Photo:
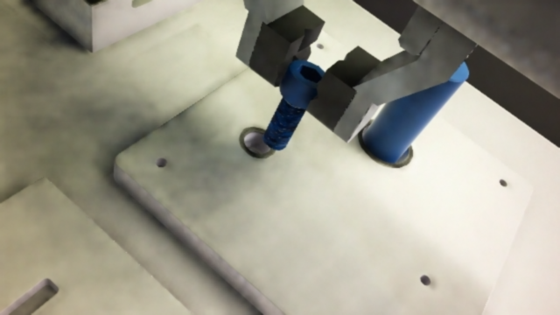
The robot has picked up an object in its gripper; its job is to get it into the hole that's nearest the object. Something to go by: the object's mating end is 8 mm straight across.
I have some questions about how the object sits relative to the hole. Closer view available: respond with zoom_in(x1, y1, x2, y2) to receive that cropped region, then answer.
zoom_in(210, 50, 370, 210)
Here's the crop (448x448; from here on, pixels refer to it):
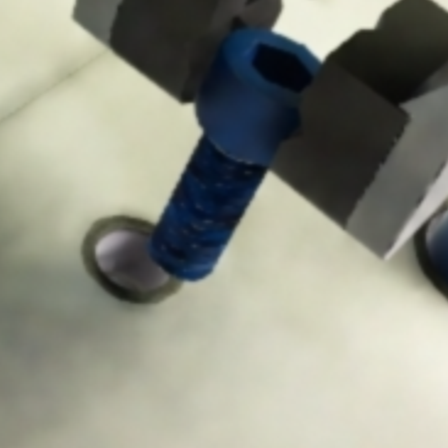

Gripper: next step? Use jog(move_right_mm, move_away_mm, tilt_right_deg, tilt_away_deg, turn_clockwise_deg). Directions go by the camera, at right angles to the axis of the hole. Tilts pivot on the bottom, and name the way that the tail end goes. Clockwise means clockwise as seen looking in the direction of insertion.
jog(-4.7, 2.1, -2, -8, 0)
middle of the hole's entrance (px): (134, 258)
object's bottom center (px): (179, 257)
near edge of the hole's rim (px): (121, 286)
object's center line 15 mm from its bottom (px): (230, 161)
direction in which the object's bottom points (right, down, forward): [-0.37, 0.66, 0.66]
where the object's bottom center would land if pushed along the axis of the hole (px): (165, 287)
